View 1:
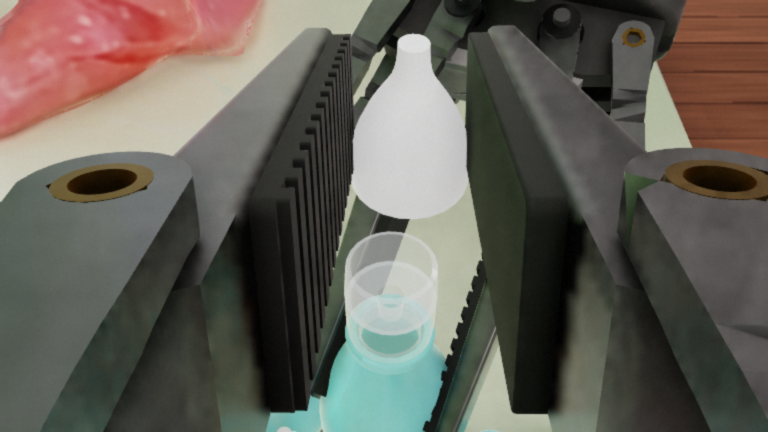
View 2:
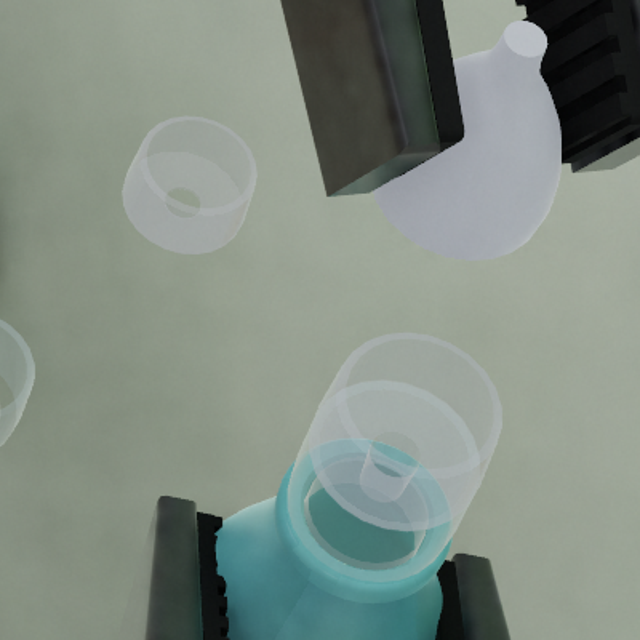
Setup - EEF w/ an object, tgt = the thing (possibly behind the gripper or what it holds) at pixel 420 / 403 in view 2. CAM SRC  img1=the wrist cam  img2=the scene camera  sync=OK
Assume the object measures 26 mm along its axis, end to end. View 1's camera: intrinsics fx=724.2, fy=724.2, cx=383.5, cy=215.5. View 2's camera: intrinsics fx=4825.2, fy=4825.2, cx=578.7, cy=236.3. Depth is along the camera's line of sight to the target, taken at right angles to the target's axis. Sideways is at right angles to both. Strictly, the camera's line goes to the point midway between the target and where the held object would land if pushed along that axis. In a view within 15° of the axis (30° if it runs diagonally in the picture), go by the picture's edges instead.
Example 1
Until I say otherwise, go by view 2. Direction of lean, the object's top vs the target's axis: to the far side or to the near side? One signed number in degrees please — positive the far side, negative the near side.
0
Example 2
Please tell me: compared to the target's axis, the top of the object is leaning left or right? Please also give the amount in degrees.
Left, 1°
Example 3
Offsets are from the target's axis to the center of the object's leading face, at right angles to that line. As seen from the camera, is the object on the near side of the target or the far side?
far
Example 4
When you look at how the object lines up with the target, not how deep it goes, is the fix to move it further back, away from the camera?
No
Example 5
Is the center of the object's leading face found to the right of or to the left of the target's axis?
Left
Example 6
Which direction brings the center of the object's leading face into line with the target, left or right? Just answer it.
Right
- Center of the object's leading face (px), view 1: [409, 176]
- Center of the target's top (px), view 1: [391, 265]
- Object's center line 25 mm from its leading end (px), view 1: [414, 49]
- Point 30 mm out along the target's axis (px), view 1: [392, 158]
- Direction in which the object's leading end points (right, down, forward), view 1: [0.00, 0.67, 0.74]
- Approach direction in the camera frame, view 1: [0.00, 0.68, 0.74]
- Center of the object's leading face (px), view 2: [457, 184]
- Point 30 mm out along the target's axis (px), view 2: [495, 253]
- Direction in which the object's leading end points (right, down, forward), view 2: [-0.28, 0.56, 0.78]
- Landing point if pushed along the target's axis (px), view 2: [376, 351]
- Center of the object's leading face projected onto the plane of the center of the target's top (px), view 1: [405, 293]
